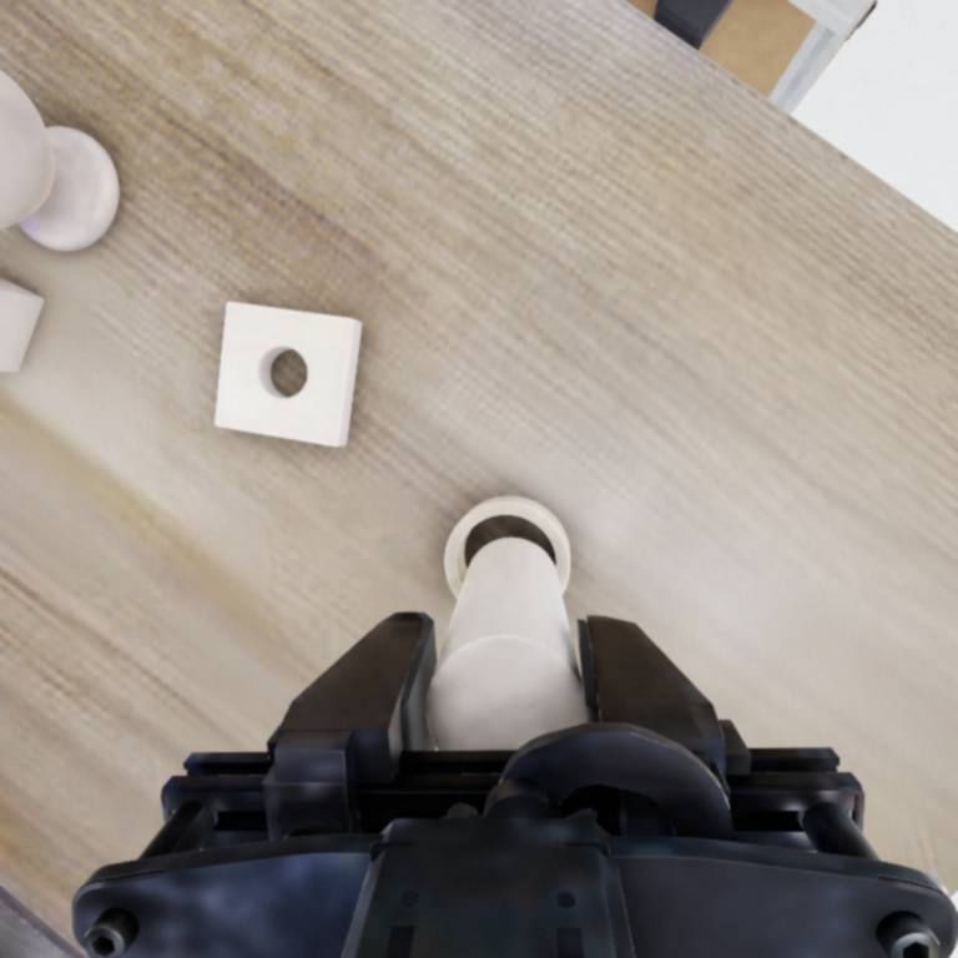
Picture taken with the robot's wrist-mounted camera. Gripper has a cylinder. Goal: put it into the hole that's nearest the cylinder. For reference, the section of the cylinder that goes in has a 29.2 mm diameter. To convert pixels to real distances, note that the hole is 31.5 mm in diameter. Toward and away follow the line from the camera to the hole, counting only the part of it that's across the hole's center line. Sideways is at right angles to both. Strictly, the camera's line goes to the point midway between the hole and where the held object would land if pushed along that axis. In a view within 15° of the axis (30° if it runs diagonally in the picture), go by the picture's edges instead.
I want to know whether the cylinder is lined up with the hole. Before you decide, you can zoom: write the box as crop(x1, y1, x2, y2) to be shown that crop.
crop(380, 470, 660, 750)
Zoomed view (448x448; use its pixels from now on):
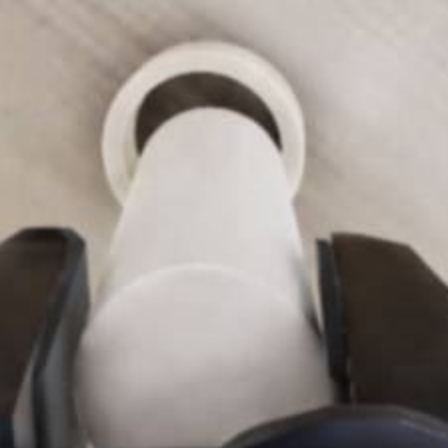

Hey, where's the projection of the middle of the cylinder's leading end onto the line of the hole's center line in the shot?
(199, 155)

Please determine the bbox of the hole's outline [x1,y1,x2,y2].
[121, 71, 283, 230]

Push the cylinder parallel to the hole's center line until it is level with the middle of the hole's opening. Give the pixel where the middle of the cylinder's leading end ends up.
(212, 175)

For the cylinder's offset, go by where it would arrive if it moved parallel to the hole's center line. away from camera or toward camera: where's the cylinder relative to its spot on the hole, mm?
away from camera, 3.8 mm

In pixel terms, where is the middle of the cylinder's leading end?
(210, 179)

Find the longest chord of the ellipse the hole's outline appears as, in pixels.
164

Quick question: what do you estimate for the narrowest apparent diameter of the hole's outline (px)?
157

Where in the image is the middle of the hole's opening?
(201, 151)

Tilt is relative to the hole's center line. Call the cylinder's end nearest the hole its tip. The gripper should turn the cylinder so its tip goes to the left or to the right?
So the tip goes to the right.

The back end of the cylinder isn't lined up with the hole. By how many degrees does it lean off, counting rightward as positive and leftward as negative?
+4°

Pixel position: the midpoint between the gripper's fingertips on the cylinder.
(205, 313)

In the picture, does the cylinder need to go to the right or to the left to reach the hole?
It needs to go to the left.

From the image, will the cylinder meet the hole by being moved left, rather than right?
Yes
